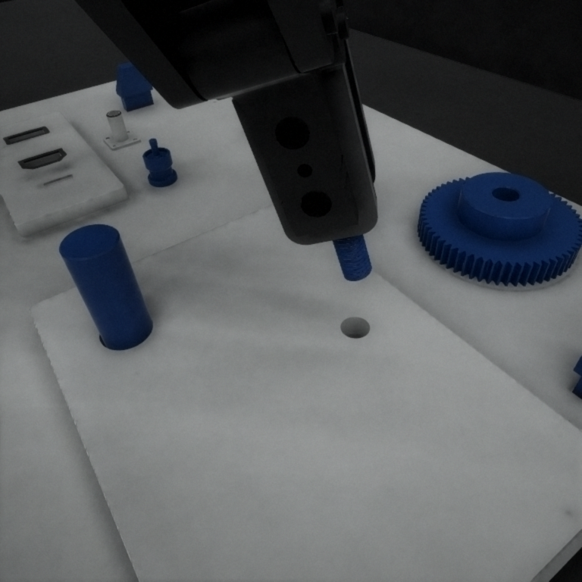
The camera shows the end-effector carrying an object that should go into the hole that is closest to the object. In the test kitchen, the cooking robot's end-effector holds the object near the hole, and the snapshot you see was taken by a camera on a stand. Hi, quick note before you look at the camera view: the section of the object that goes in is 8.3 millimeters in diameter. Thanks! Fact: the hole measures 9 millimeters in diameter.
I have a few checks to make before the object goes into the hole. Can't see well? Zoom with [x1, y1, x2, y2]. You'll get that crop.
[310, 220, 450, 360]
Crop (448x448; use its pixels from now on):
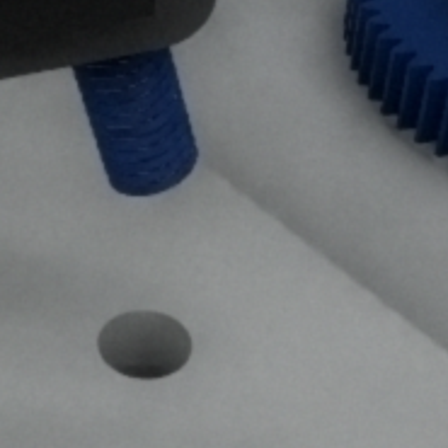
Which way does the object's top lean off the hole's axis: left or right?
Left
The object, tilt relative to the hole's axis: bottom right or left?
Right
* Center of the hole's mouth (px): (144, 342)
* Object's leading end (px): (152, 165)
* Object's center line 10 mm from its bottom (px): (124, 76)
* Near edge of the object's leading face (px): (150, 196)
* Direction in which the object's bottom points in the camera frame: [0.32, 0.72, 0.61]
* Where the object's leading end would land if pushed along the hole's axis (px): (142, 342)
